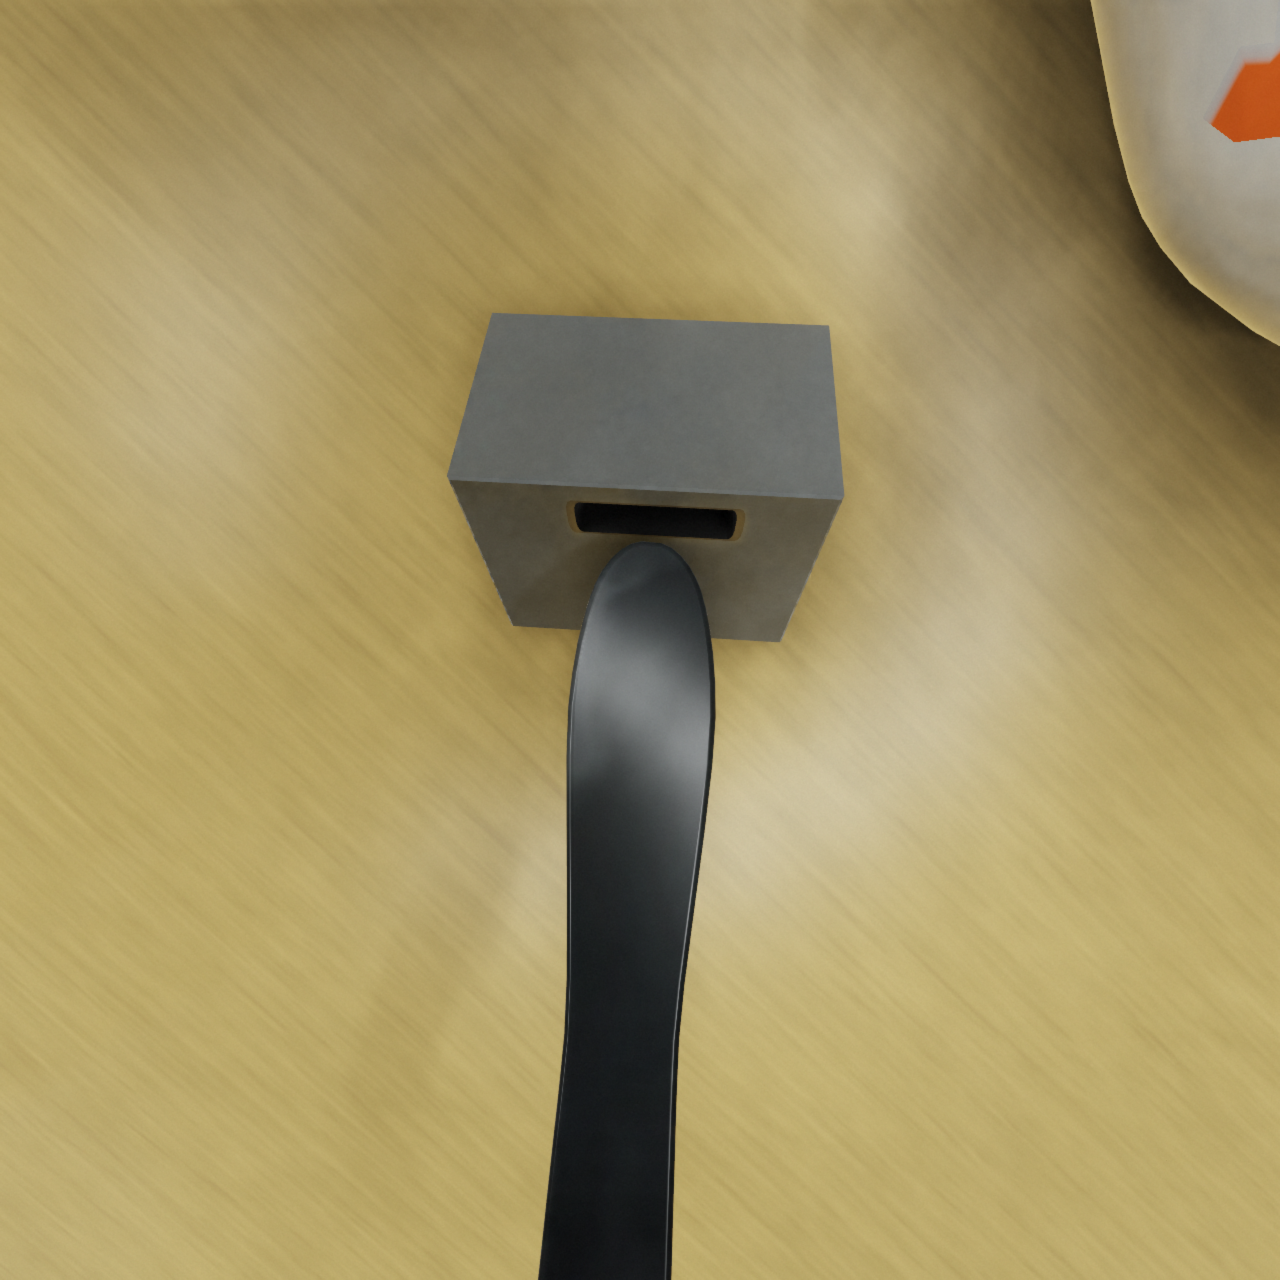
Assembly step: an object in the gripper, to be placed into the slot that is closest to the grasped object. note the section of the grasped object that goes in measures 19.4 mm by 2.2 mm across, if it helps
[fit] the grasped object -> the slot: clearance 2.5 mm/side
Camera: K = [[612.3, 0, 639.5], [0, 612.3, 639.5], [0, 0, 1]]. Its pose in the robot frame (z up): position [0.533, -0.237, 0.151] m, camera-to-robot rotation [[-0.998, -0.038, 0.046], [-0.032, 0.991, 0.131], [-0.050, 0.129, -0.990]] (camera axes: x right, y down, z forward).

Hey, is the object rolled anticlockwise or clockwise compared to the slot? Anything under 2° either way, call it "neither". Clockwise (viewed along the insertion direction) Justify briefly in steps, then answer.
Across its leading end, its midline runs from [622, 540] to [679, 546]
Matched to the slot, that would run from [622, 542] to [679, 545]
So it's rolled about 7° clockwise
Answer: clockwise
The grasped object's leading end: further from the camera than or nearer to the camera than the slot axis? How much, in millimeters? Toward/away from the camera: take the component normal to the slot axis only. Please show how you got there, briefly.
Leading end at [651, 543], slot at [654, 521]
Gap along the axis ≈ 4.5 mm
Pushed straight in, it lands at [653, 519]
Its miss has a component of 1.9 px nearer to the camera
Scale that way ≈ 4.09 px/mm
Offset = 1.9 / 4.09 = 0.5 mm
Answer: 0.5 mm nearer
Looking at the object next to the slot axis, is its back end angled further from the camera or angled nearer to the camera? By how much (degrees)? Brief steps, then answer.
If it were straight, the object would be seen about 55° from end-on
It's seen about 64° from end-on
Its back end leans 64 - 55 = 9° further from the camera, so its leading end points nearer to the camera
Answer: 9° further
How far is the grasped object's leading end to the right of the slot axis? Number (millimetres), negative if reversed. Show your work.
Leading end at [651, 543], slot at [654, 521]
Gap along the axis ≈ 4.5 mm
Pushed straight in, it lands at [653, 519]
Its miss has a component of 2.0 px to the left
Scale that way ≈ 6.62 px/mm
Offset = 2.0 / 6.62 = 0.3 mm
Answer: -0.3
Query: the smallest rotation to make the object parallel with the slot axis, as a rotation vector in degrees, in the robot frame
[9, 0, -1]
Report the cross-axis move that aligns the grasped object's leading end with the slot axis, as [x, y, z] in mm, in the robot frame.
[-0.3, 0.3, -0.4]
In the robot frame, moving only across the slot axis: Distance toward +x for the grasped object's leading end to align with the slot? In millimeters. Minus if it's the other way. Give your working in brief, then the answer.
Move to the right ≈ 0.3 mm, along [-1.00, 0.05, -0.03]
Move further from the camera ≈ 0.5 mm, along [0.05, 0.55, -0.83]
x: 0.3 × -1.0 + 0.5 × 0.05 = -0.3 mm
Answer: -0.3
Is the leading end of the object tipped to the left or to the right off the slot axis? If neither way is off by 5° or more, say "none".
none
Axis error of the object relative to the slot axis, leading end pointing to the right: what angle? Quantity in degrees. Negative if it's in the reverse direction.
-1
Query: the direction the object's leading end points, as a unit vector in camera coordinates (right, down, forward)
[0.06, -0.95, 0.29]
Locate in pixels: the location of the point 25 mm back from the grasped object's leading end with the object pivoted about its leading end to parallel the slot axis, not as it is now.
[637, 703]
